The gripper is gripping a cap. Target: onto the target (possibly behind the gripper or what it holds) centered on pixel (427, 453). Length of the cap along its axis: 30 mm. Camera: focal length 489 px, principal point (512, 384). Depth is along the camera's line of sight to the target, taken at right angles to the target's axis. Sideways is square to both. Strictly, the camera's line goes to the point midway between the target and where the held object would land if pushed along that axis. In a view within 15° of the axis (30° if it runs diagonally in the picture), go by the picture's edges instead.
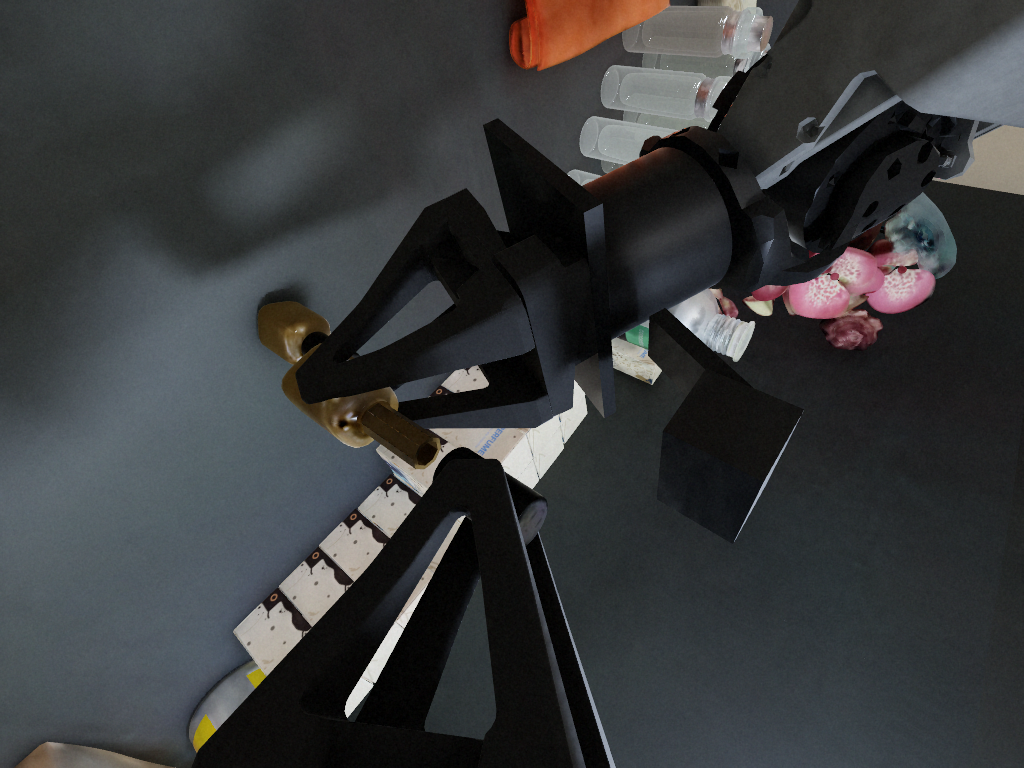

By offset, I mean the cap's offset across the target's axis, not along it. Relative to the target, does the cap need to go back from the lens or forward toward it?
Back from the lens, 6.7 mm.
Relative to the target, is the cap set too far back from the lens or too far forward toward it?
Too far forward toward the lens, 6.7 mm.
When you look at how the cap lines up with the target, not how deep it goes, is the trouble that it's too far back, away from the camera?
No
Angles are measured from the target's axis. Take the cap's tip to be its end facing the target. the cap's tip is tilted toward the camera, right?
no
